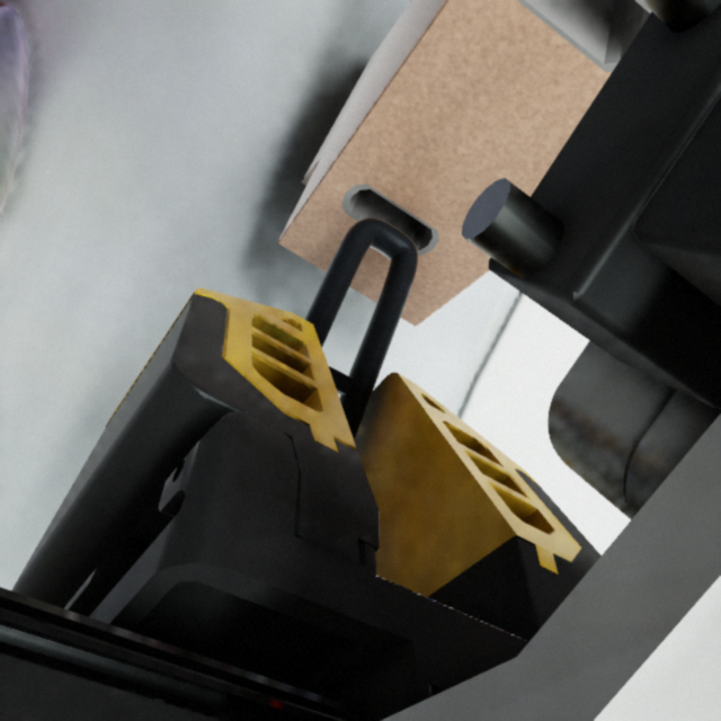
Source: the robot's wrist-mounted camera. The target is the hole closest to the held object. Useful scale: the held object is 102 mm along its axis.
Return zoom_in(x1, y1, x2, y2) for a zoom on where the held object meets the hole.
zoom_in(200, 80, 520, 400)
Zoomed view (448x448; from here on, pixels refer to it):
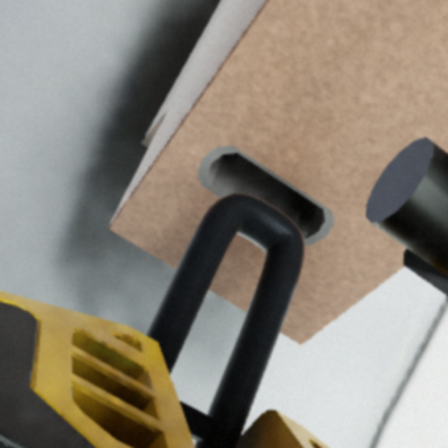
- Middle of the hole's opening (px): (265, 198)
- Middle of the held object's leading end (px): (266, 208)
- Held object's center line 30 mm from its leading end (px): (204, 357)
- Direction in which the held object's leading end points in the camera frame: [0.36, -0.88, 0.32]
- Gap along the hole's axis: 3.8 mm
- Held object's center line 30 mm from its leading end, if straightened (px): (215, 340)
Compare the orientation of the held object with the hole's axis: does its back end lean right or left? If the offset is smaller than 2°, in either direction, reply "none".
none
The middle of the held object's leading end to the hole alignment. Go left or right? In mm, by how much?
Left, 0.8 mm
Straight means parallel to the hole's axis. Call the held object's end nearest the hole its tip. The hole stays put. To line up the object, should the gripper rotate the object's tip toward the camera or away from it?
Rotate the tip 13° away from the camera.
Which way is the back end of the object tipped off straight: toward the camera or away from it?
The back end is tipped away from the camera.
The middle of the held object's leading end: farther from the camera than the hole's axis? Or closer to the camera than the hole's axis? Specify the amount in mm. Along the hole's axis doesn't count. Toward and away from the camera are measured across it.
Closer, 1.8 mm
